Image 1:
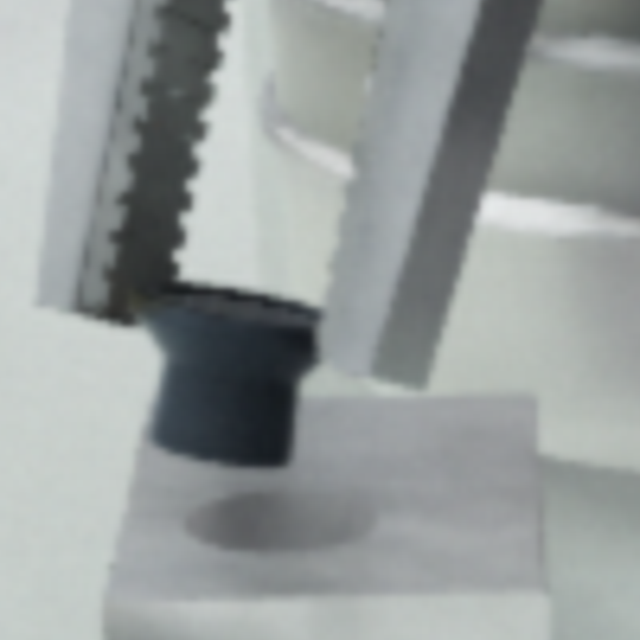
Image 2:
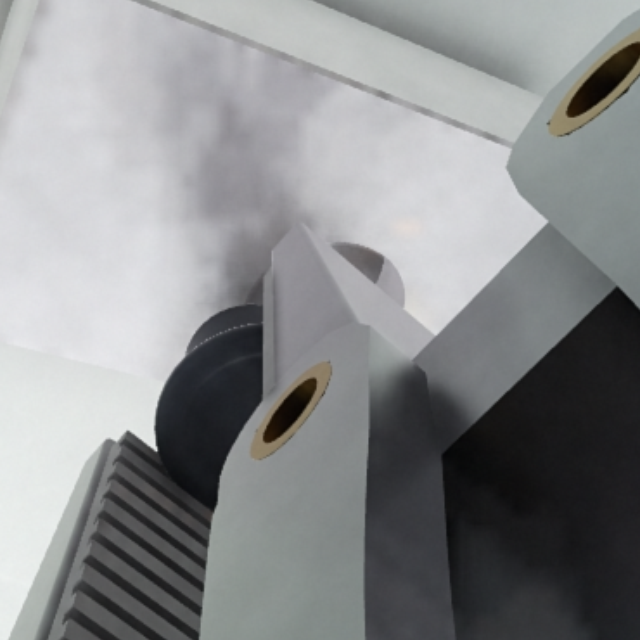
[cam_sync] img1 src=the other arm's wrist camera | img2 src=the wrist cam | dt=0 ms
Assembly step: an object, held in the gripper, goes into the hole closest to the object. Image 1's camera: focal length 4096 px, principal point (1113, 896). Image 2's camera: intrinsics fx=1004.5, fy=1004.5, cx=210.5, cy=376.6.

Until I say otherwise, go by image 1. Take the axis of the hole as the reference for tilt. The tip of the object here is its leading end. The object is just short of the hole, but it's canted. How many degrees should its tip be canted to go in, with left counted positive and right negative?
-12°
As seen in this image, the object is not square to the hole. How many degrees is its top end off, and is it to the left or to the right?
12 degrees, to the right
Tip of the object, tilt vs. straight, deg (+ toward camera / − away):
8°
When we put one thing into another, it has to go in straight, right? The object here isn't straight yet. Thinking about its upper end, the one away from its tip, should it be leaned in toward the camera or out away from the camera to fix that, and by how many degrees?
In toward the camera, 8 degrees.
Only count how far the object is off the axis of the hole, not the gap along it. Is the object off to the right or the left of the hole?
It's off to the left.
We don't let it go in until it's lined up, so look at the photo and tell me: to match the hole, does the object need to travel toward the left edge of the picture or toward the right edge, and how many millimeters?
Toward the right edge, 6.4 mm
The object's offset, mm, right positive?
-6.4 mm
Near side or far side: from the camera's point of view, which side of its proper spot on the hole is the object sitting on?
Far side
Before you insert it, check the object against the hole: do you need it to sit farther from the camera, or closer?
Closer
